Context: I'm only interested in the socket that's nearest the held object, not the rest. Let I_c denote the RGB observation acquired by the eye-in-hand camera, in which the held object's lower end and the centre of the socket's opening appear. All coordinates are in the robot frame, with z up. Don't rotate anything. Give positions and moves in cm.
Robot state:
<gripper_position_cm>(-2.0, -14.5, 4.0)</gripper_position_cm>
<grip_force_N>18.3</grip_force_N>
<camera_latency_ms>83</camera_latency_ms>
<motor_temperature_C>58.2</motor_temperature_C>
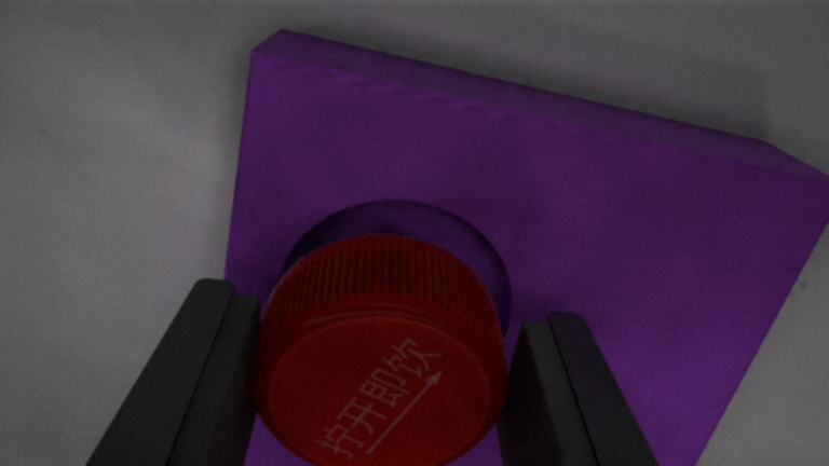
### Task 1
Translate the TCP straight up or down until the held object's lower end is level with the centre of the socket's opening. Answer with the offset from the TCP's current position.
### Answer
(0.0, 0.0, -1.2)

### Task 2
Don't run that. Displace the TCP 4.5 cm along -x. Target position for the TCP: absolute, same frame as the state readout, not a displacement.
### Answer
(-6.5, -14.5, 4.0)
